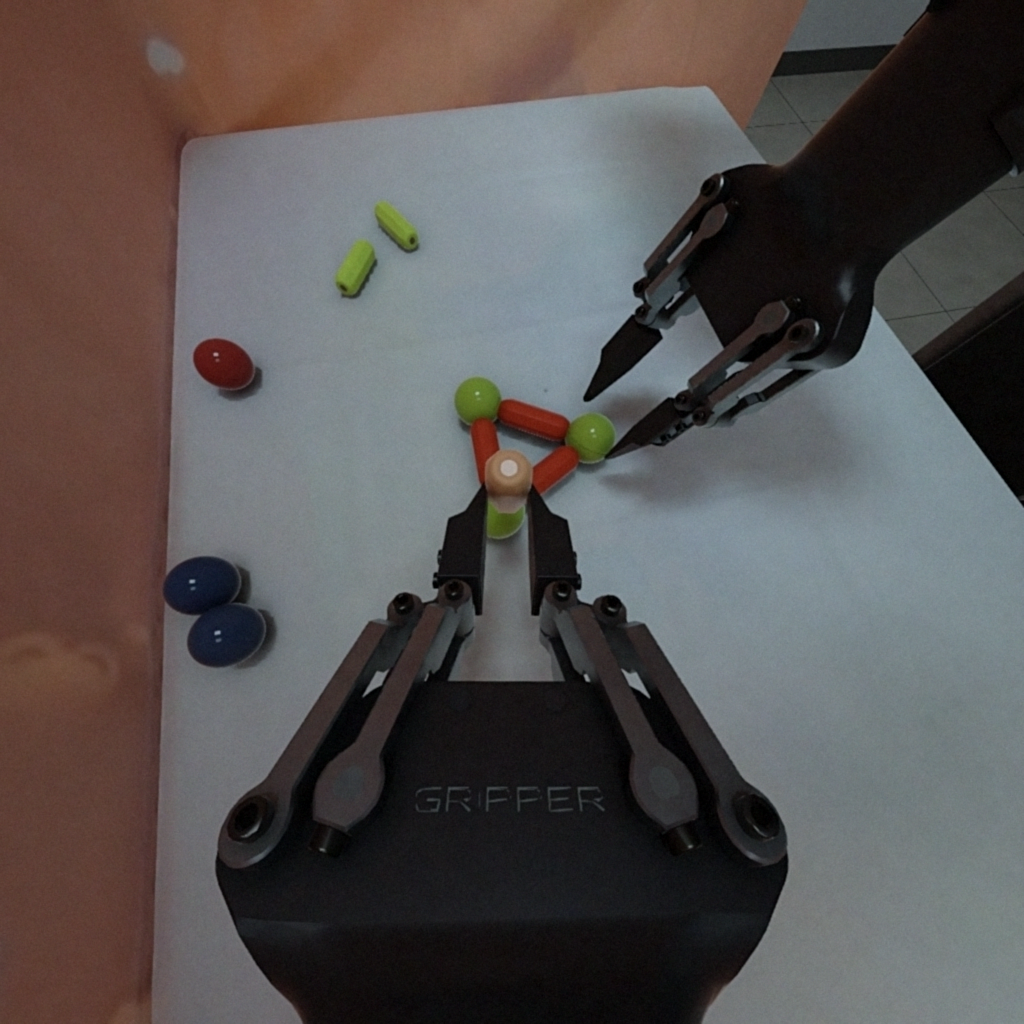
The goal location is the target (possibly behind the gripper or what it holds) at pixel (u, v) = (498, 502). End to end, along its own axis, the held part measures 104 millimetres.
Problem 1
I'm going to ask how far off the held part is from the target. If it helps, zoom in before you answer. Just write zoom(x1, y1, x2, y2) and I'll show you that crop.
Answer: zoom(460, 430, 570, 540)
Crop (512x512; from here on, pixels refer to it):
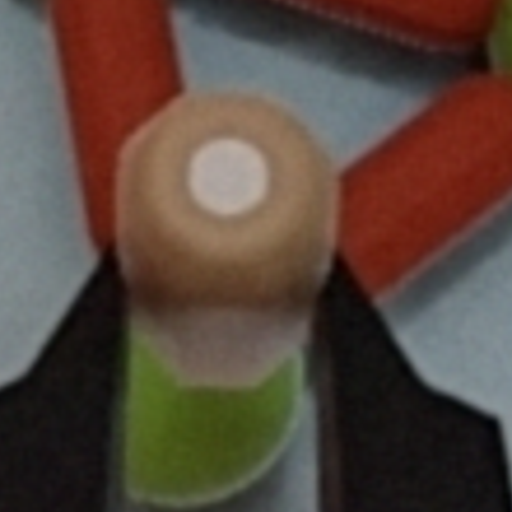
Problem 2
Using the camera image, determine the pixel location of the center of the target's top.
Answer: (177, 338)
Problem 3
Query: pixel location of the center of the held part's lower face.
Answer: (220, 359)
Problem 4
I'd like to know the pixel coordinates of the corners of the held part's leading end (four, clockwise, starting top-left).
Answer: (101, 354), (224, 244), (338, 364), (215, 477)
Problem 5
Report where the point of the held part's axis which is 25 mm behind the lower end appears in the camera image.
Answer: (221, 318)
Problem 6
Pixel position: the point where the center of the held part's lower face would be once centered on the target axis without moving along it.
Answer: (177, 317)
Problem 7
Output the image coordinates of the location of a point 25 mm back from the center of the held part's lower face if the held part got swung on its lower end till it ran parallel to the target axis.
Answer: (224, 285)
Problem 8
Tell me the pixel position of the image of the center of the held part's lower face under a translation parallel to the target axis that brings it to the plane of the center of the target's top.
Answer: (218, 379)
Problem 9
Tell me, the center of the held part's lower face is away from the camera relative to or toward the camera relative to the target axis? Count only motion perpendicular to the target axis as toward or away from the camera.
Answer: Toward
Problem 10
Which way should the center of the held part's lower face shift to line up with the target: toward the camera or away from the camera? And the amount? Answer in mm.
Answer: 5.4 mm away
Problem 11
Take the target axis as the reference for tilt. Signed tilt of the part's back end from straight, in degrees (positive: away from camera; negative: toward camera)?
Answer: -9°
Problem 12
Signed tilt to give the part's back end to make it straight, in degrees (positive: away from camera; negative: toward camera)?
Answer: +9°
